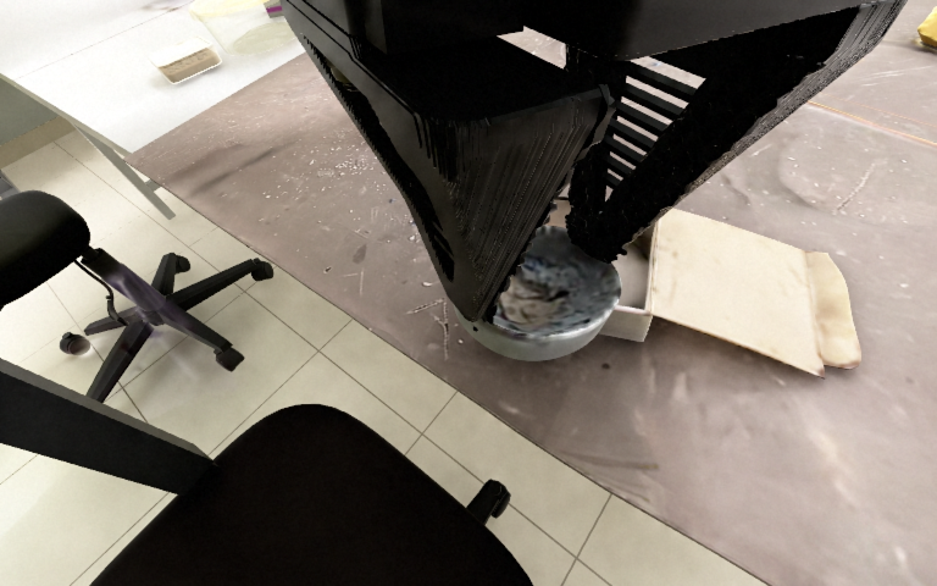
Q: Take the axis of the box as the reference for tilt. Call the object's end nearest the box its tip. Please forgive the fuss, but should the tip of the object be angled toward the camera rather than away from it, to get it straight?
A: No

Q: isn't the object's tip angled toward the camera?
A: yes

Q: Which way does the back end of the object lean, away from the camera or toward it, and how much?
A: Away from the camera, 7 degrees.

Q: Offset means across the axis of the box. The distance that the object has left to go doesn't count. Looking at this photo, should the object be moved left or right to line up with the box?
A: It should be moved right.

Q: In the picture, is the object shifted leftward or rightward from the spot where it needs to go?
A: It's shifted leftward.

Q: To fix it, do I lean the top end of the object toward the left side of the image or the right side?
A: Left side

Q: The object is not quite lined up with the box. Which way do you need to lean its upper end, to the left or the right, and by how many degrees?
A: To the left, 8°

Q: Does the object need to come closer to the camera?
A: No.

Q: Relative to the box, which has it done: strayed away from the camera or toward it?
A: toward

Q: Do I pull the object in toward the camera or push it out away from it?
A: Push it out away from the camera, 30.8 mm.
